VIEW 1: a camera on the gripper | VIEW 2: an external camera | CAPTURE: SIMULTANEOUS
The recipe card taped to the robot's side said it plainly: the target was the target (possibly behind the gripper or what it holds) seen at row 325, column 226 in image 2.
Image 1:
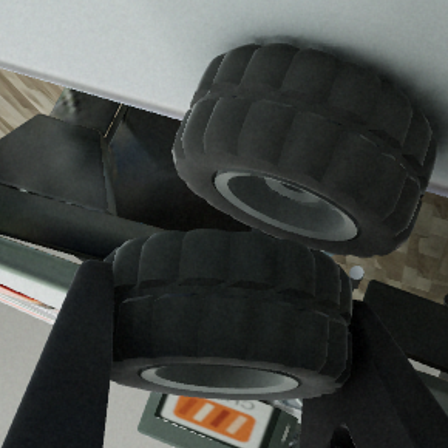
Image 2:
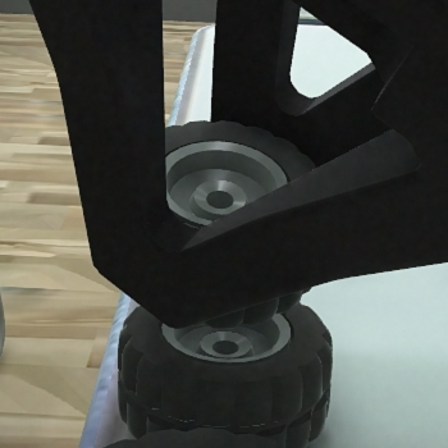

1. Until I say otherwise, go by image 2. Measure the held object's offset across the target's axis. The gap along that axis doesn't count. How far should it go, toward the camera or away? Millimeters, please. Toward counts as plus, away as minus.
+4.5 mm
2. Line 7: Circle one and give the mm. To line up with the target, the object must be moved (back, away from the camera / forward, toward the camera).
Forward, toward the camera, 4.5 mm
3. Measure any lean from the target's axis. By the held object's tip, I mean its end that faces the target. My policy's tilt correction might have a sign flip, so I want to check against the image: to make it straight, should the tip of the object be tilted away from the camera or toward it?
The tip should be tilted toward the camera.
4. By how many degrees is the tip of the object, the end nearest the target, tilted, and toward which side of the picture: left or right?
3° to the left
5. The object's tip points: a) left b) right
a
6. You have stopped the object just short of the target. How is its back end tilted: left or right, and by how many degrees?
Right, 3°
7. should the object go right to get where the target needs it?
yes
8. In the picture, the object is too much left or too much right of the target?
Too much left
